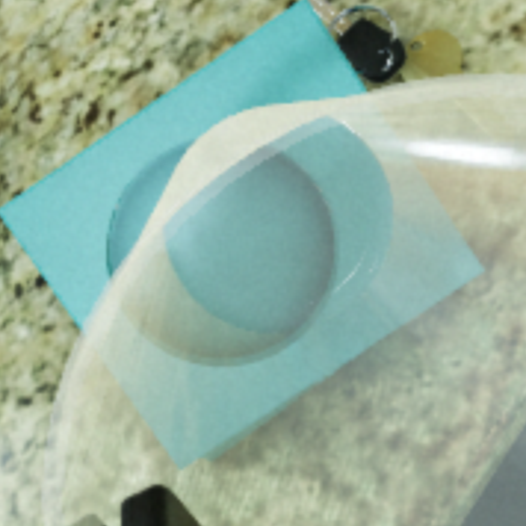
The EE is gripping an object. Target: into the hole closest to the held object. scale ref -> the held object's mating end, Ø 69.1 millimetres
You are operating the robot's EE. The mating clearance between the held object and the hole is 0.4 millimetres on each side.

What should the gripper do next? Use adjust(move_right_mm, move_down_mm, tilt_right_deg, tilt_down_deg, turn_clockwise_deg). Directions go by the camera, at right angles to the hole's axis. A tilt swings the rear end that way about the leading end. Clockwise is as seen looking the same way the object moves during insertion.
adjust(-15.9, 10.7, -4, -6, 0)

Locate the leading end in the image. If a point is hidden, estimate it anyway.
(276, 219)

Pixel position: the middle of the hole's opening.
(222, 253)

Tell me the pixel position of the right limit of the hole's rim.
(339, 253)

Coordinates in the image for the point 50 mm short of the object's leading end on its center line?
(303, 258)

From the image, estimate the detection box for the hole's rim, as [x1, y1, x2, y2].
[106, 136, 339, 367]

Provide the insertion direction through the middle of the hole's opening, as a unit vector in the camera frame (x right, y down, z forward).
[0.01, -0.14, 0.99]

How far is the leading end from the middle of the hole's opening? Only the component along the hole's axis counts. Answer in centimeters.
Unclear when looking along the axis: roughly 0.00 to 1.60 cm. A look from the side would settle it.

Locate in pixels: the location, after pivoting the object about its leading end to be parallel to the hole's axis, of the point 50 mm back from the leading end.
(288, 238)

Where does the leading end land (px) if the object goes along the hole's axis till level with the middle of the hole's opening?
(275, 217)
